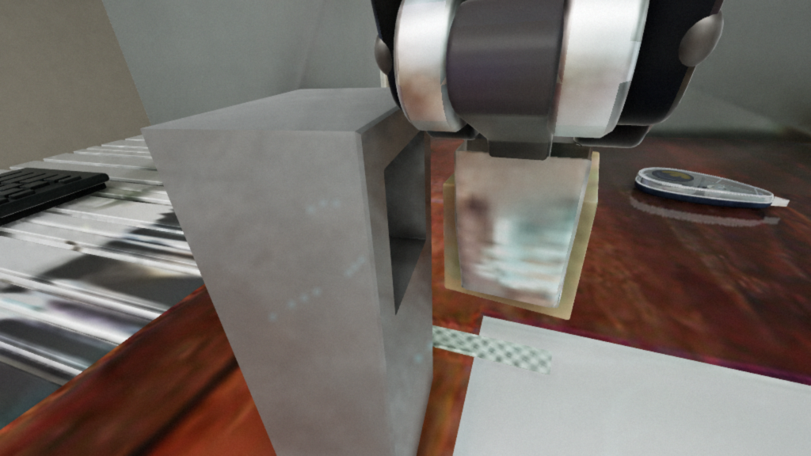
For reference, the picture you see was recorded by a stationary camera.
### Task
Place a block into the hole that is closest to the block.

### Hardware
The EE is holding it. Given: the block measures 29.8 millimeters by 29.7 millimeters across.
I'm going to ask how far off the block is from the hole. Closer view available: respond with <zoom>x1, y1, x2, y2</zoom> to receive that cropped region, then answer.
<zoom>340, 40, 680, 380</zoom>
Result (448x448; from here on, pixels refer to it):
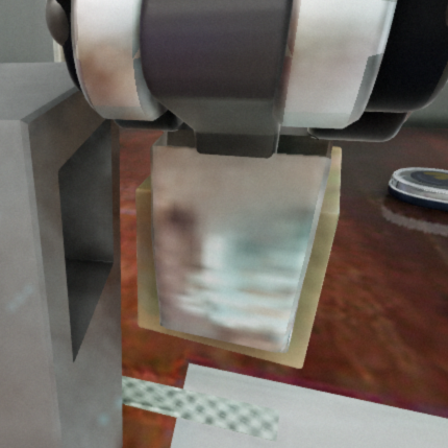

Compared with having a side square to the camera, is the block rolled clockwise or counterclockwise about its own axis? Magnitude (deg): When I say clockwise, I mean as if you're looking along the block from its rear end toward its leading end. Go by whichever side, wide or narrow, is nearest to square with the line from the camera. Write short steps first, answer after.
Across its leading end, its midline runs from [161, 286] to [162, 158]
Square to the camera, that would run from [150, 298] to [174, 155]
So it's rolled about 30° counterclockwise
So: 30 degrees counterclockwise

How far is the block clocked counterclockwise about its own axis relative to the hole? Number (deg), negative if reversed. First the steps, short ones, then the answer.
Across its leading end, its midline runs from [161, 286] to [162, 158]
Matched to the hole, that would run from [160, 288] to [163, 157]
So it's rolled about 2° counterclockwise
So: 2

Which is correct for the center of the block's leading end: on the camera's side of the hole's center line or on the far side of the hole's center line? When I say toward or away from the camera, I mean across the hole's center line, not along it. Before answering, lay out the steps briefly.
Leading end at [161, 227], hole at [93, 229]
Gap along the axis ≈ 10.1 mm
Pushed straight in, it lands at [114, 224]
Its miss has a component of 20.0 px away from the camera
Scale that way ≈ 1.07 px/mm
Offset = 20.0 / 1.07 = 18.7 mm
So: Far side

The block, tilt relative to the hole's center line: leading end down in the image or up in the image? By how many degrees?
5 degrees up

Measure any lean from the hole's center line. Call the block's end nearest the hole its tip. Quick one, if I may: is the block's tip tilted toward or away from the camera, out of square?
Away

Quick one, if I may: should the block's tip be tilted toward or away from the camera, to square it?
Toward

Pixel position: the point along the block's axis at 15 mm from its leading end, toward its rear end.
[236, 239]
